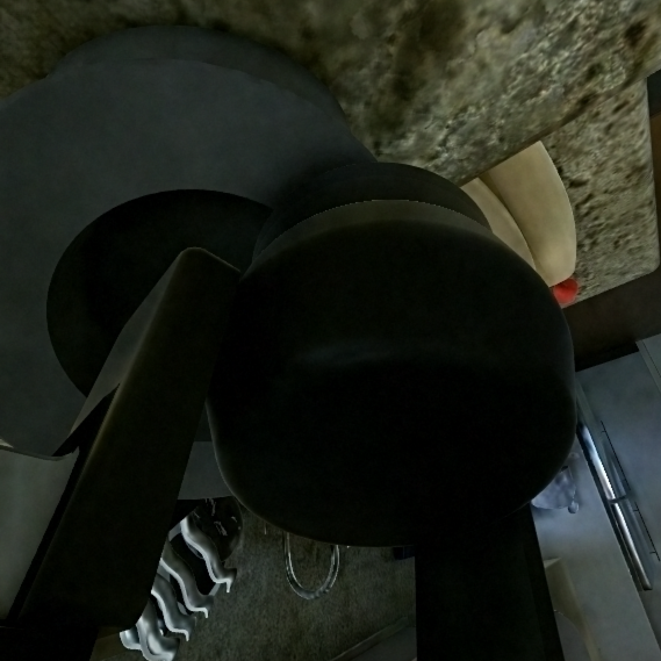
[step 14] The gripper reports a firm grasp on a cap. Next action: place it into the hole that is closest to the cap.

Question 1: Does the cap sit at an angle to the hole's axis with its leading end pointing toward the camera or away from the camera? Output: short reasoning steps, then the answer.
Leading end at [375, 284]
30 mm back along its center line: [390, 401]
If it were straight, that would be at [436, 363]
The difference has a component of 28.3 px away from the camera
At about 5.57 px/mm, that's 28.3 / 5.57 = 5.1 mm
Its tail end leans asin(5.1 / 30) = 10° that way, so its leading end points toward the camera
Answer: toward
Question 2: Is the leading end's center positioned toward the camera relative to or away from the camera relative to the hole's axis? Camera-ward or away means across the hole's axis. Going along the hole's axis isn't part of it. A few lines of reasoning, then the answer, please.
Leading end at [375, 284], hole at [212, 333]
Gap along the axis ≈ 7.6 mm
Pushed straight in, it lands at [365, 271]
Its miss has a component of 20.7 px toward the camera
Scale that way ≈ 4.41 px/mm
Offset = 20.7 / 4.41 = 4.7 mm
Answer: toward
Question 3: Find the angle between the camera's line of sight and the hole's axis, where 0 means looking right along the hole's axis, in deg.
28°
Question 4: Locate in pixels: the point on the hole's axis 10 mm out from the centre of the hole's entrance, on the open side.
[210, 358]
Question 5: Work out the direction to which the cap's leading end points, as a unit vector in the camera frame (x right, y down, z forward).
[-0.06, -0.66, 0.75]
